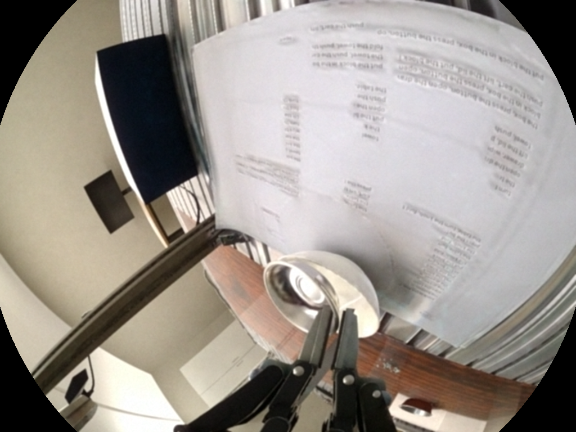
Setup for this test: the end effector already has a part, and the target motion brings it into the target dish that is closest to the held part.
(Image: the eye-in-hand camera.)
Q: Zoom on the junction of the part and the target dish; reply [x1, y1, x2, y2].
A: [190, 120, 430, 360]
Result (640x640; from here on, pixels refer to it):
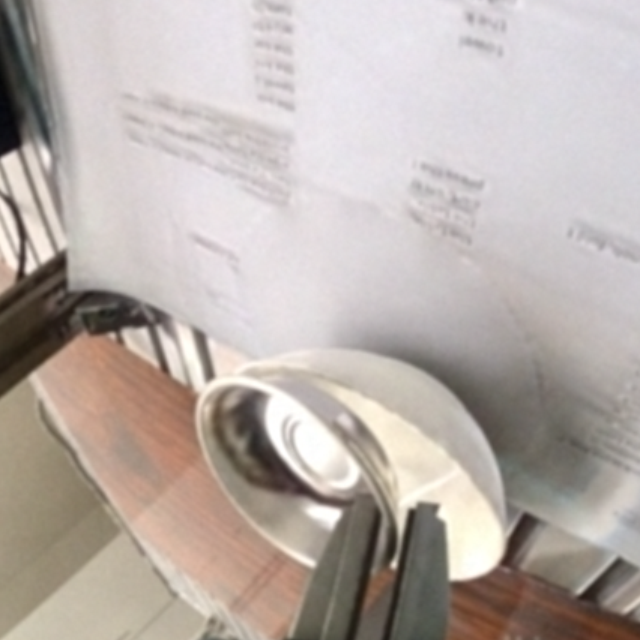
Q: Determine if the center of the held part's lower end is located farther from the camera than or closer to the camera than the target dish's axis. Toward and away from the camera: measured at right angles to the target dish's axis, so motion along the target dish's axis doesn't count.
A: Closer
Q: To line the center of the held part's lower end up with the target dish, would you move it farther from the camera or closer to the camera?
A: Farther
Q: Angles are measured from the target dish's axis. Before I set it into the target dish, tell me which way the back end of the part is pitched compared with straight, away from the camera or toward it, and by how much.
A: Toward the camera by 8.0°
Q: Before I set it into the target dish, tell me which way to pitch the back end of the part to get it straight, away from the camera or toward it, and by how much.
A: Away from the camera by 8.0°
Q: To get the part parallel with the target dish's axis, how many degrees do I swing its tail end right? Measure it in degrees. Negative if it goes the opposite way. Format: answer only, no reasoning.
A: 5.7
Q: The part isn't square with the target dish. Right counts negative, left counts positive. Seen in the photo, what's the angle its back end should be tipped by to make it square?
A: -5.7°
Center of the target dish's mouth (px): (351, 486)
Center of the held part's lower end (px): (323, 452)
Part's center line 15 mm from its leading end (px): (285, 486)
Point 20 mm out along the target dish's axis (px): (311, 534)
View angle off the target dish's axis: 65.9 degrees
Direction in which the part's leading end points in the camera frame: [0.68, -0.37, 0.64]
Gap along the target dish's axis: 7.7 mm
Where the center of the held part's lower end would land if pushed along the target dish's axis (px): (340, 432)
